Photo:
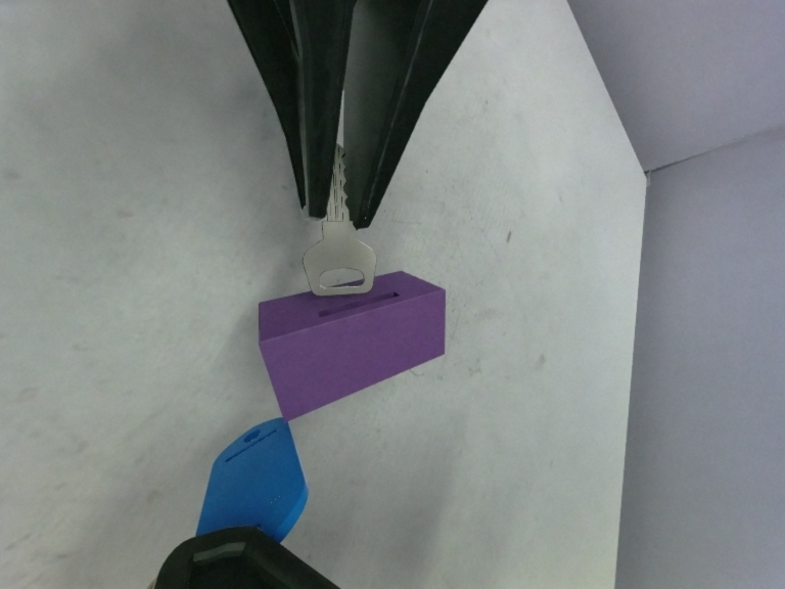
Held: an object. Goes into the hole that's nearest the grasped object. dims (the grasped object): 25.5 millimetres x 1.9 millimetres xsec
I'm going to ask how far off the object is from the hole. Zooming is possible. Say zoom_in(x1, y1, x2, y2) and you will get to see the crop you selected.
zoom_in(260, 90, 530, 360)
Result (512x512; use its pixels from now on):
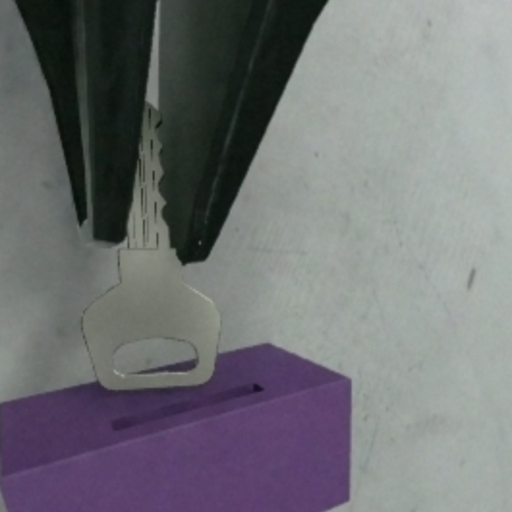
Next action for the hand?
Swing the object's rear end 5 degrees left and 12 degrees towards the camera, pivoting on its leading end. Turn it 12 degrees counterclockwise, as seen from its rear end. Move the object 5.5 mm right and 7.3 mm towards the camera. Then guide it straight in.
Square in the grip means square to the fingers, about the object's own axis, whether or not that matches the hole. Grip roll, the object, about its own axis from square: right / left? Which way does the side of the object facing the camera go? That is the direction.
left
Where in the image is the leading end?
[157, 388]
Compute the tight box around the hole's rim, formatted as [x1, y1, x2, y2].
[108, 382, 265, 431]
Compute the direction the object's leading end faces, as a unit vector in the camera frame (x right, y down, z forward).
[0.03, 0.99, 0.15]
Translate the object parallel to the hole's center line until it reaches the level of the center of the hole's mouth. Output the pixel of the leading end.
[158, 394]
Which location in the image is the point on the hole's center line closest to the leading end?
[190, 398]
